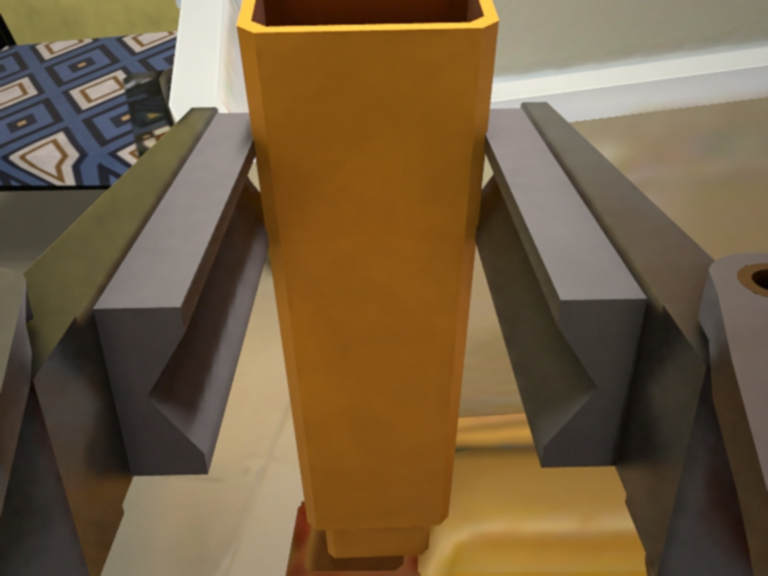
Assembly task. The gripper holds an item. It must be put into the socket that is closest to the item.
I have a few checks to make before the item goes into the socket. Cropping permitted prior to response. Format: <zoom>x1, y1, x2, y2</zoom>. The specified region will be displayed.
<zoom>170, 186, 560, 576</zoom>
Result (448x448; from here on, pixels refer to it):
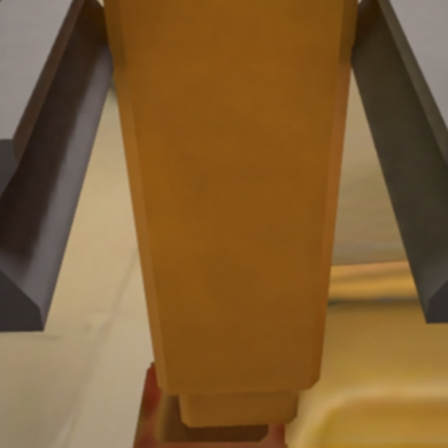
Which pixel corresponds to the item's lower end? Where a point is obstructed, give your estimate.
[238, 392]
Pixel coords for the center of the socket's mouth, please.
[213, 407]
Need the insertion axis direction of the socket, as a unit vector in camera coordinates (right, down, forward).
[0.17, 0.72, 0.67]
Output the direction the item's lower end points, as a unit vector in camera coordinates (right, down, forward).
[0.00, 0.73, 0.68]
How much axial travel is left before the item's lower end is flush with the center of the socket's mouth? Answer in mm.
5 mm
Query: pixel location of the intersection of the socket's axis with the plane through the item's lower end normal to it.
[209, 397]
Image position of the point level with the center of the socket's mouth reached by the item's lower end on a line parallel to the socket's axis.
[242, 403]
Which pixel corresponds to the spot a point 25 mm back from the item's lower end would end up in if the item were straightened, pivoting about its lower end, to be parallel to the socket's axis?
[217, 332]
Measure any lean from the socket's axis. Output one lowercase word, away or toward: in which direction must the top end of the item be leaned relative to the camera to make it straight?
away
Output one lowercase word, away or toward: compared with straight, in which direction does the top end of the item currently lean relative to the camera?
toward
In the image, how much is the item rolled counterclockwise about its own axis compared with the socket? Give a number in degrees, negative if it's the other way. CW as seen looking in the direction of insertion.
6.8
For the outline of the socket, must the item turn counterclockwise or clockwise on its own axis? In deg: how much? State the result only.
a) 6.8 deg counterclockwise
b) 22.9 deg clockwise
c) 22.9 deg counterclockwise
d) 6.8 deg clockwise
d
